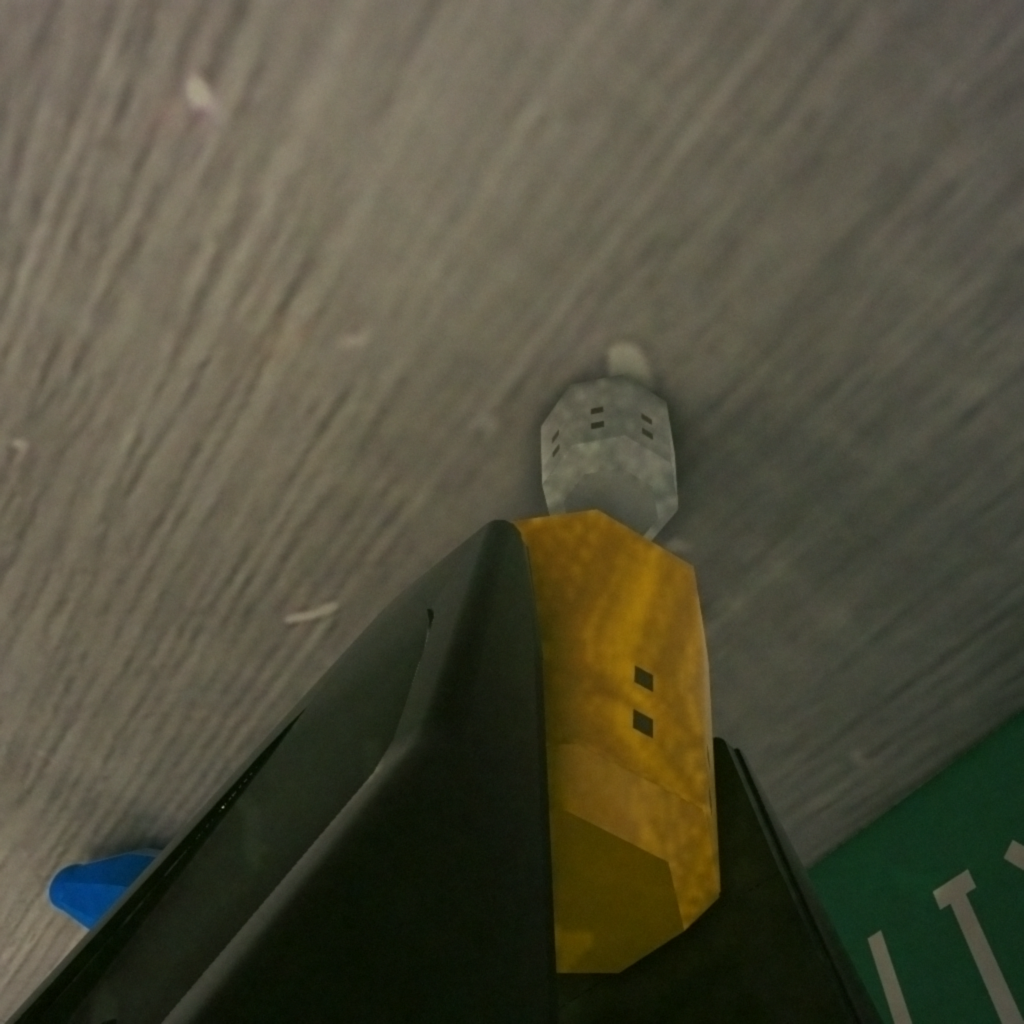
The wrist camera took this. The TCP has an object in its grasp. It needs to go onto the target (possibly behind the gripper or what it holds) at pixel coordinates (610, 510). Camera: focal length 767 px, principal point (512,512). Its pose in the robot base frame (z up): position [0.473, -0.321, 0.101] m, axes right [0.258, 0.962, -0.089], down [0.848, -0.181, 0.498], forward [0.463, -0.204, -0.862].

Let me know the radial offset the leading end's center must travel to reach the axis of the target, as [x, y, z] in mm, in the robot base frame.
[-0.2, 4.6, 0.0]
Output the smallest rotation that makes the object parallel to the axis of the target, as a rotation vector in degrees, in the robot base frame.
[-3, -2, 0]
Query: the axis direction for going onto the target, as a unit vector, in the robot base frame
[0.00, 0.00, -1.00]
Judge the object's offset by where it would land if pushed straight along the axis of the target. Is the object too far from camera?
Yes
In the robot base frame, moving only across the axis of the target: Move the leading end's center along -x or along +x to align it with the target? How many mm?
-x, 0.2 mm
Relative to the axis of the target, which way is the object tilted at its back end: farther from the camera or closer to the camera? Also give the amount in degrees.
Farther, 3°
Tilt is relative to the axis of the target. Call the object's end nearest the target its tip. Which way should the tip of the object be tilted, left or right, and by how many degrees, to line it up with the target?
Left, 3 degrees
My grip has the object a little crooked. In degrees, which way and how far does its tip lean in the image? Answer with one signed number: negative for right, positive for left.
-3°
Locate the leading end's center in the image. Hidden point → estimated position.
(568,623)
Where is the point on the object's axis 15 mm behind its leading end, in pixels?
(555,745)
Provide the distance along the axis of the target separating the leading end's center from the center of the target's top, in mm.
20.0 mm
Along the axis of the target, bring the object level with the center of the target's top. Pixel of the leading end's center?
(572,518)
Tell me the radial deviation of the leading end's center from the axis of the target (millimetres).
4.6 mm
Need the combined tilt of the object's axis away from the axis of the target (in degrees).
4°
